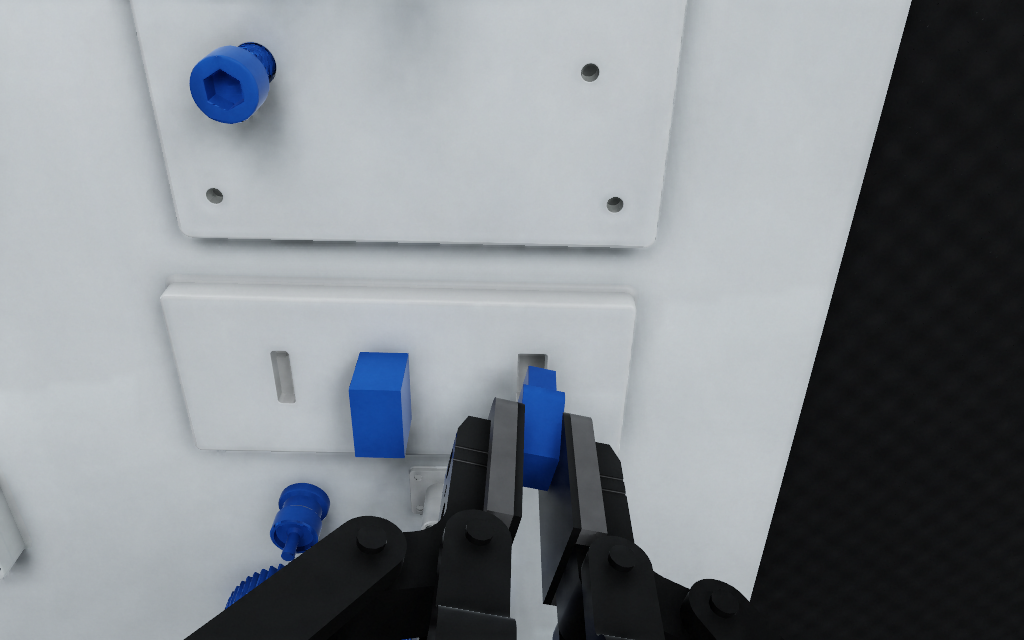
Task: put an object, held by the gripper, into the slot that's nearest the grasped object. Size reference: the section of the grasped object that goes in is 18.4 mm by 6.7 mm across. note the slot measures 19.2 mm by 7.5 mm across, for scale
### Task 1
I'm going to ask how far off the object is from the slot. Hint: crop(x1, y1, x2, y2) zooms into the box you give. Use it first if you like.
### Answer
crop(440, 290, 660, 510)
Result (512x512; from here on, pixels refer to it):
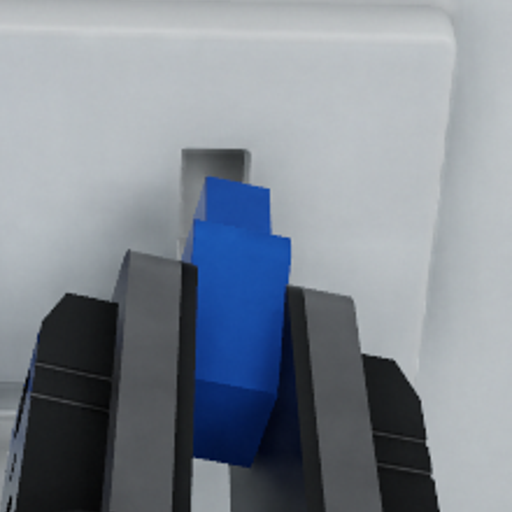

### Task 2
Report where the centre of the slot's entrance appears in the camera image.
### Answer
(213, 221)

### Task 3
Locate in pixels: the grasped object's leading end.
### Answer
(216, 251)

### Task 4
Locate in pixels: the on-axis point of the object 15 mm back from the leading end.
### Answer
(216, 346)

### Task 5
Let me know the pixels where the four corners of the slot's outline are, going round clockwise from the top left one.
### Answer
(180, 150), (249, 150), (245, 289), (179, 289)

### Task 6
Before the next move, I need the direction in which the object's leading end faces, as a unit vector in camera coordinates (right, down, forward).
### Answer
[0.02, -0.54, 0.84]

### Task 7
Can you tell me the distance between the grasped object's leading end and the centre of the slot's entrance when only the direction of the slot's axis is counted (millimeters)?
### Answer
11.9

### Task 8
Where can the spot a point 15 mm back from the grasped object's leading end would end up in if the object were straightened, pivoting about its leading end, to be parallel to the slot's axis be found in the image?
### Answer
(218, 345)

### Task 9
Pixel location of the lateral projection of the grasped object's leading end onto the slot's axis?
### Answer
(215, 288)

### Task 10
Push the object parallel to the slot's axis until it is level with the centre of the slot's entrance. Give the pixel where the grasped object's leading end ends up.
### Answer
(214, 185)

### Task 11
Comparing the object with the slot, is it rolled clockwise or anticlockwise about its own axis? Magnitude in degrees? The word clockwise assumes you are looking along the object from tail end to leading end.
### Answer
13 degrees clockwise

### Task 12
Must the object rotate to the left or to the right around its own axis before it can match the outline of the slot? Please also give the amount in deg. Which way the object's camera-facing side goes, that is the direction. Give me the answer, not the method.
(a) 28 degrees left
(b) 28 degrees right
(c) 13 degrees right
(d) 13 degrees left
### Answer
d

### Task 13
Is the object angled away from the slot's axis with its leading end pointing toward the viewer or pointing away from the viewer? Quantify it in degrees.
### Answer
1 degree toward

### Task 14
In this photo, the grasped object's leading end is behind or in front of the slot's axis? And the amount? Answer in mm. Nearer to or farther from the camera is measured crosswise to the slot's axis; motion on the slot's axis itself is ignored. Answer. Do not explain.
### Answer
5.0 mm in front

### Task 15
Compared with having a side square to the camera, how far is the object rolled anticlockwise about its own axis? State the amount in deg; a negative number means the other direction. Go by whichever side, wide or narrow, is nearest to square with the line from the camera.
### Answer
-14

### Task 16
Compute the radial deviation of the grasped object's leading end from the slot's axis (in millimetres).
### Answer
5.0
